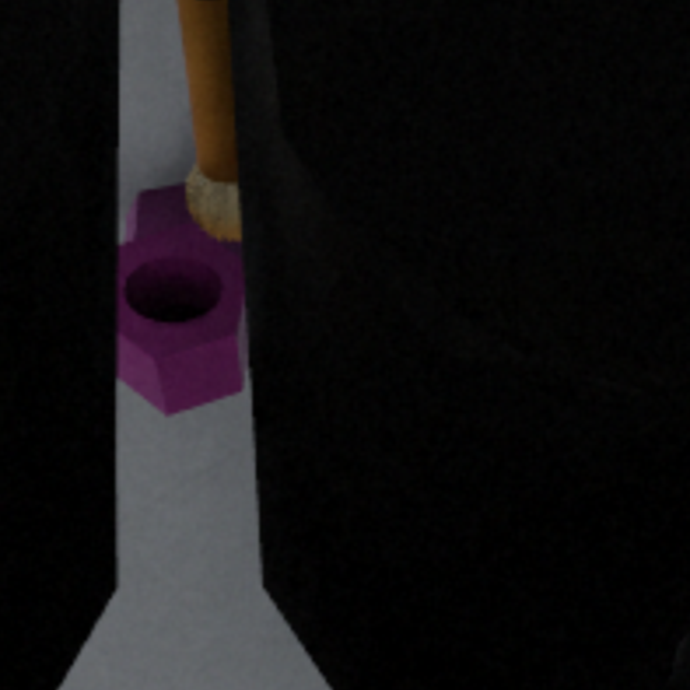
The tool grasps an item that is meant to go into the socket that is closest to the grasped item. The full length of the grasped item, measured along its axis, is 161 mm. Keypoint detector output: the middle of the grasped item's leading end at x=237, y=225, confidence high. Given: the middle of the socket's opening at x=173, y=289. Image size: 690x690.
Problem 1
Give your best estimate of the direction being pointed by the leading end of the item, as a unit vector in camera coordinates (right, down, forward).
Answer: [0.07, 0.62, 0.78]

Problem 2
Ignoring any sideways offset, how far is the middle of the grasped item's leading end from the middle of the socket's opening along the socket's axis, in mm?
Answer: 18.0 mm

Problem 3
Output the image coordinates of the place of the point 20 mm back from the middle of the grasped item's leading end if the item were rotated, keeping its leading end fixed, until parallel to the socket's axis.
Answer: x=228, y=133

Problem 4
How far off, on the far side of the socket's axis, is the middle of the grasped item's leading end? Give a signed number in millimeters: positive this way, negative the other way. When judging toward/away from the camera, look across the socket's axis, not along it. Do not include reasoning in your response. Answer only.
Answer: -2.4

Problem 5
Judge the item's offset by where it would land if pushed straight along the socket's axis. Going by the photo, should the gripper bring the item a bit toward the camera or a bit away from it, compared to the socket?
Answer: A bit away from the camera, 2.4 mm.

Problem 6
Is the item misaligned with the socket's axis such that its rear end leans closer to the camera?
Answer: Yes

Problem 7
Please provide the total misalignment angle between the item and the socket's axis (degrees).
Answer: 4
